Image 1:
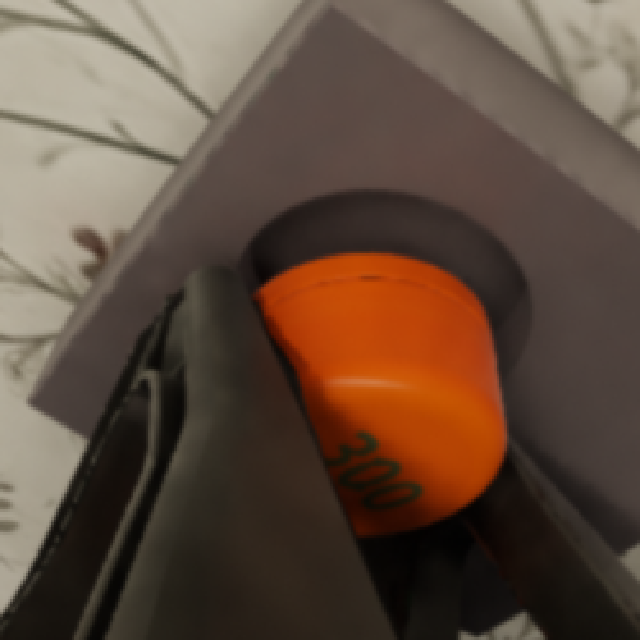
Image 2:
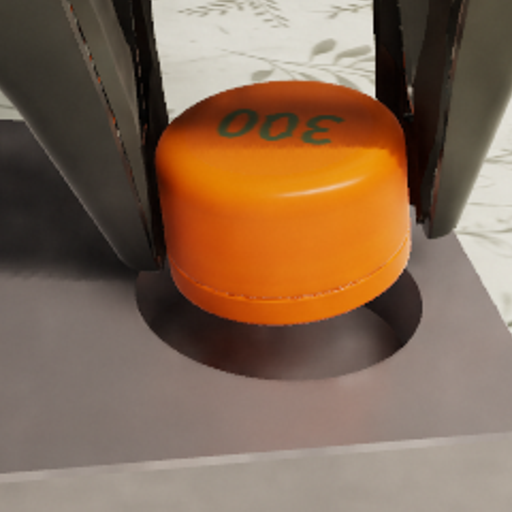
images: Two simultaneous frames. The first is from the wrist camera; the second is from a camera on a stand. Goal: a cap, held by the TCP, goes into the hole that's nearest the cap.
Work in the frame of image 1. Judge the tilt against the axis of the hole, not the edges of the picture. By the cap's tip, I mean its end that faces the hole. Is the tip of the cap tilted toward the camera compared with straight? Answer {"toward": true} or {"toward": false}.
{"toward": true}
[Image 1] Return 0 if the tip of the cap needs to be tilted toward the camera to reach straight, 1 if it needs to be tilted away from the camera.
1
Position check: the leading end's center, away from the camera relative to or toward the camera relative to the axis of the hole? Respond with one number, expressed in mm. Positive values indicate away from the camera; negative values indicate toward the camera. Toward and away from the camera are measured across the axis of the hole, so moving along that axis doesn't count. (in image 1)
1.0
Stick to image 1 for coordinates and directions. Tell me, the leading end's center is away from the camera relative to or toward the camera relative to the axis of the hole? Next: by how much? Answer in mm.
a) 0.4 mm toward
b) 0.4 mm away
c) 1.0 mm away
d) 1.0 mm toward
c
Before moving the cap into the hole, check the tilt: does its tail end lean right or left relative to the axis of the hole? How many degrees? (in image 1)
Right, 10 degrees
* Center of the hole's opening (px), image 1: [380, 315]
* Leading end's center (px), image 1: [360, 347]
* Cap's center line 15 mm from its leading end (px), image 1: [367, 451]
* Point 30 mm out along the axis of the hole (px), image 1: [349, 515]
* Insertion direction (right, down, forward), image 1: [0.11, -0.55, 0.82]
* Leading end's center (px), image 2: [291, 249]
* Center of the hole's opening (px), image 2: [282, 289]
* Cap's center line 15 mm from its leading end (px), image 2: [282, 148]
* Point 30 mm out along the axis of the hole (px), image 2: [306, 73]
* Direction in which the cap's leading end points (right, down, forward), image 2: [0.00, 0.85, 0.52]
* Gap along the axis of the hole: 5.0 mm
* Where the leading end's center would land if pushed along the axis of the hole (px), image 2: [288, 282]
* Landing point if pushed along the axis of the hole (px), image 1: [365, 319]
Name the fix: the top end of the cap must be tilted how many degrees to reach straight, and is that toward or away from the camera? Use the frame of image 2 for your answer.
4 degrees away from the camera
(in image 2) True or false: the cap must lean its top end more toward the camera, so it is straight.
False
